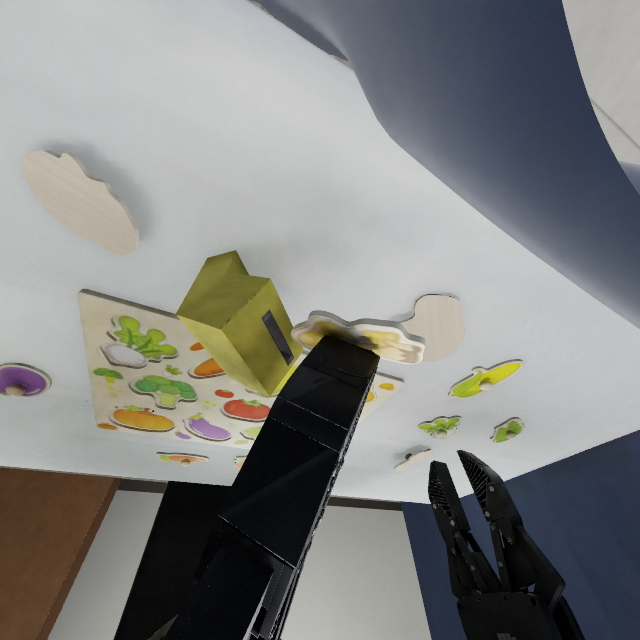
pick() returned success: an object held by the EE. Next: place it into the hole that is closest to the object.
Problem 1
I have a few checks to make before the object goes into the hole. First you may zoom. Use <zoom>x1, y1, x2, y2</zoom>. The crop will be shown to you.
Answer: <zoom>240, 240, 460, 460</zoom>
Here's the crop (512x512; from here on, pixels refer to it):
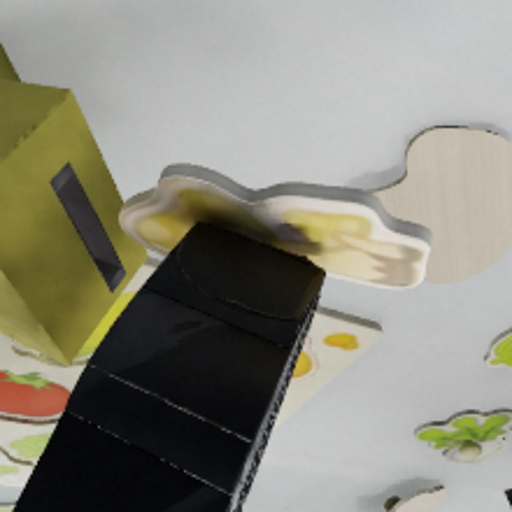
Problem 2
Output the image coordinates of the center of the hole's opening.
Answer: (92, 232)
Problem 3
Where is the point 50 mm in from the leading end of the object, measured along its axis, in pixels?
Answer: (330, 235)
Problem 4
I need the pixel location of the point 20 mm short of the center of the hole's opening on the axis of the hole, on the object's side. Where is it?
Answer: (156, 252)
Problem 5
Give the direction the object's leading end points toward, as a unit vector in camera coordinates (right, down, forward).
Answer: [-0.76, 0.05, 0.65]
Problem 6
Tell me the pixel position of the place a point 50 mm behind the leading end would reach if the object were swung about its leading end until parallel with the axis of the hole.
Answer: (340, 297)
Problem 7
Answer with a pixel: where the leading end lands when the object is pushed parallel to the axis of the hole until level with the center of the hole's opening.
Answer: (93, 223)
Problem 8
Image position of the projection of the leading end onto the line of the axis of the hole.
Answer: (134, 245)
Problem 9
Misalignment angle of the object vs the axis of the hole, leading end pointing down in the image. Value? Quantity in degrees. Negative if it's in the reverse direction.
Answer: 12
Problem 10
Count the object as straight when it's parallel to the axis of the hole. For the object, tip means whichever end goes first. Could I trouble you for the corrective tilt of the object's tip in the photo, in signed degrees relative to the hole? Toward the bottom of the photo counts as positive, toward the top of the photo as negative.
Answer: -12°
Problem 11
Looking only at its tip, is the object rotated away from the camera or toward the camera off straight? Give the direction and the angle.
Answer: Away from the camera, 11°
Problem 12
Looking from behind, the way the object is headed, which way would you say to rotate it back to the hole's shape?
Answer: Clockwise.
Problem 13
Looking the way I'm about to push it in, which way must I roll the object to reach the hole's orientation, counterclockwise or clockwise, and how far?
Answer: Clockwise, 16°.
